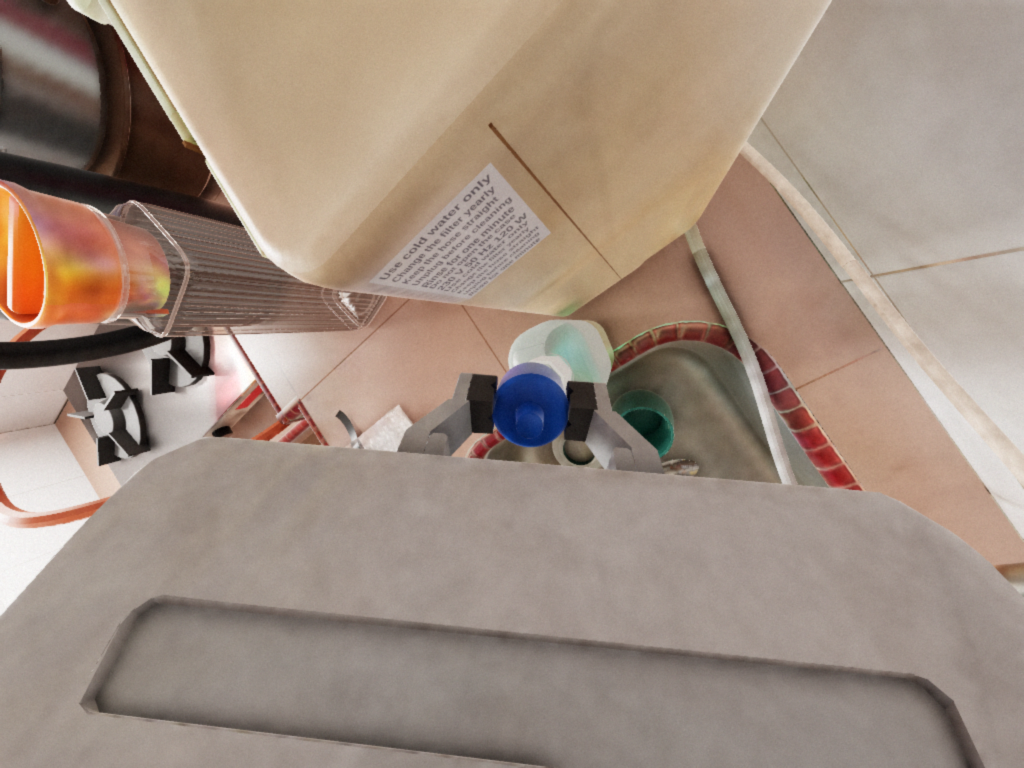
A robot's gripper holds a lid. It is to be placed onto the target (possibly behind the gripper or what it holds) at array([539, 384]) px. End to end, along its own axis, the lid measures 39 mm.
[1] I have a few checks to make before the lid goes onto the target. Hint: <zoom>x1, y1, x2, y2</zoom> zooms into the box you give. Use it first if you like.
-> <zoom>440, 300, 610, 470</zoom>
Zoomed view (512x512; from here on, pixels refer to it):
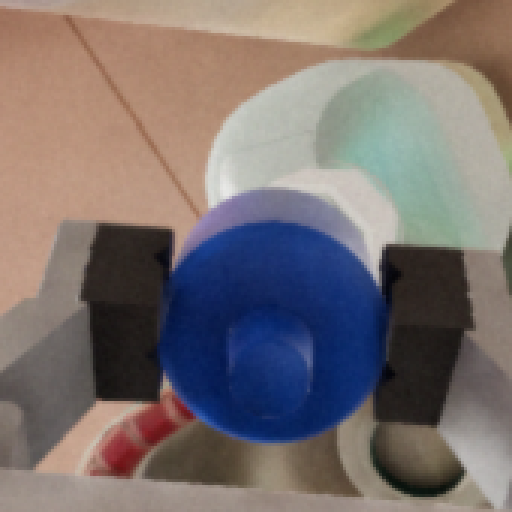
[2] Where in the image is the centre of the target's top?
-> (300, 255)
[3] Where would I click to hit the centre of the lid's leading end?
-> (274, 283)
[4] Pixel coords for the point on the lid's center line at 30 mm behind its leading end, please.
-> (270, 355)
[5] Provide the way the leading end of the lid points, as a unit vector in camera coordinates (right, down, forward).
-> [0.07, -0.25, 0.97]
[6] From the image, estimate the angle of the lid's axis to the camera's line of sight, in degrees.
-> 16.3 degrees
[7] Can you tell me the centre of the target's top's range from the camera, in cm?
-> 15.1 cm
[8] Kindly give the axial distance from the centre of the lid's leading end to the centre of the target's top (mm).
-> 7.0 mm
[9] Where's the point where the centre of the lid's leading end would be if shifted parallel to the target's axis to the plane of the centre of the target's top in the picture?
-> (286, 274)
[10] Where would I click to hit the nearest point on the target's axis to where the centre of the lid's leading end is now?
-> (288, 264)
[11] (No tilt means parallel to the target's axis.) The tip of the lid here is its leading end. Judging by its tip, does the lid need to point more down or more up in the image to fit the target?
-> down
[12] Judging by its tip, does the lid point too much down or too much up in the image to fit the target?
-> up
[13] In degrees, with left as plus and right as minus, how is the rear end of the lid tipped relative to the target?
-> -14.6°
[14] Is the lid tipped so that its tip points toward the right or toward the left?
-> Its tip points toward the left.
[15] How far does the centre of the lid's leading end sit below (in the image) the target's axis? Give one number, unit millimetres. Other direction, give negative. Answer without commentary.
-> +3.1
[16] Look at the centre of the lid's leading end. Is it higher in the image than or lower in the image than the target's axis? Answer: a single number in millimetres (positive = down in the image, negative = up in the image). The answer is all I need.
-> +3.1
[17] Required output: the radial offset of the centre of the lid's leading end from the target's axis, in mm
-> 3.7 mm
